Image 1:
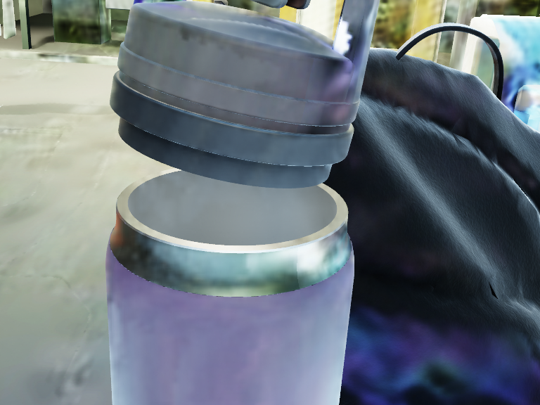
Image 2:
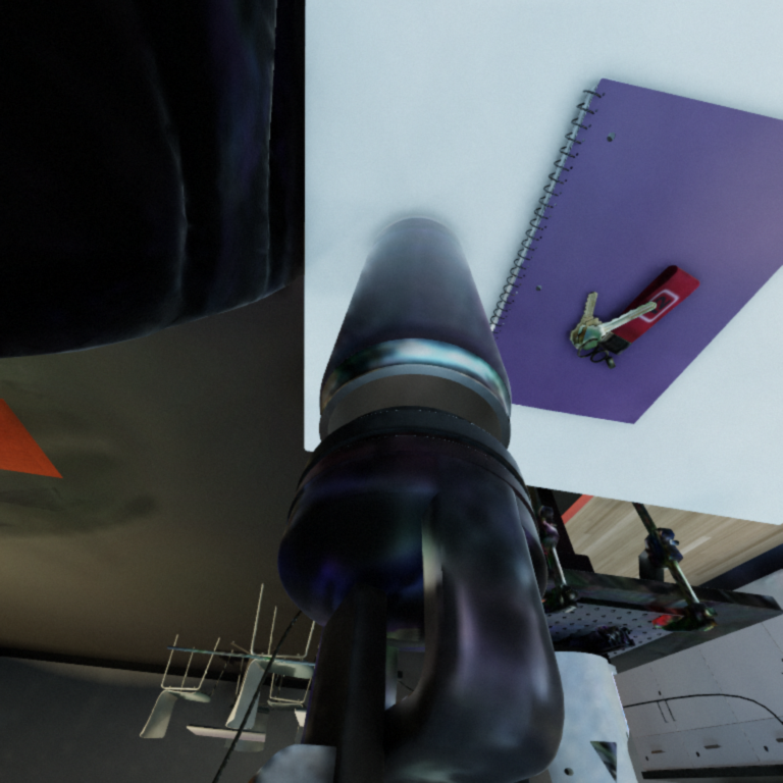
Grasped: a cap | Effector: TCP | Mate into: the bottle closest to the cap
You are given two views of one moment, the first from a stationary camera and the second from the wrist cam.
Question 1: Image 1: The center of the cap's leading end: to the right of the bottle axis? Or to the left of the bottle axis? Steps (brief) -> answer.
Leading end at (226, 148), bottle at (233, 200)
Gap along the axis ≈ 18.2 mm
Pushed straight in, it lands at (224, 200)
Its miss has a component of 9.0 px left
Scale that way ≈ 2.96 px/mm
Offset = 9.0 / 2.96 = 3.0 mm
Answer: Left

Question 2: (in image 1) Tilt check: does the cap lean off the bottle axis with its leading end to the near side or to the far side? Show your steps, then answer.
Leading end at (226, 148)
30 mm back along its center line: (245, 57)
If it were straight, that would be at (228, 55)
The difference has a component of 0.5 px to the far side
At about 0.5 px/mm, that's 0.5 / 0.5 = 1.0 mm
Its rear end leans asin(1.0 / 30) = 2° that way, so its leading end points to the near side
Answer: Near side

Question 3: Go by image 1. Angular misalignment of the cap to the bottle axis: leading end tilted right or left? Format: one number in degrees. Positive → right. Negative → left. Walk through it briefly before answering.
Leading end at (226, 148)
30 mm back along its center line: (245, 57)
If it were straight, that would be at (228, 55)
The difference has a component of 17.1 px right
At about 3.23 px/mm, that's 17.1 / 3.23 = 5.3 mm
Its rear end leans asin(5.3 / 30) = 10° that way, so its leading end points left
Answer: -10
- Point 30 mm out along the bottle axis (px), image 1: (236, 113)
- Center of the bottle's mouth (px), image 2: (412, 442)
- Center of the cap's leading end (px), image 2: (410, 484)
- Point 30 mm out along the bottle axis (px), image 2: (411, 509)
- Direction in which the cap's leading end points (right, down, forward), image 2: [0.07, -0.49, 0.87]
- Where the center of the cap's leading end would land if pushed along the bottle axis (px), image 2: (411, 447)
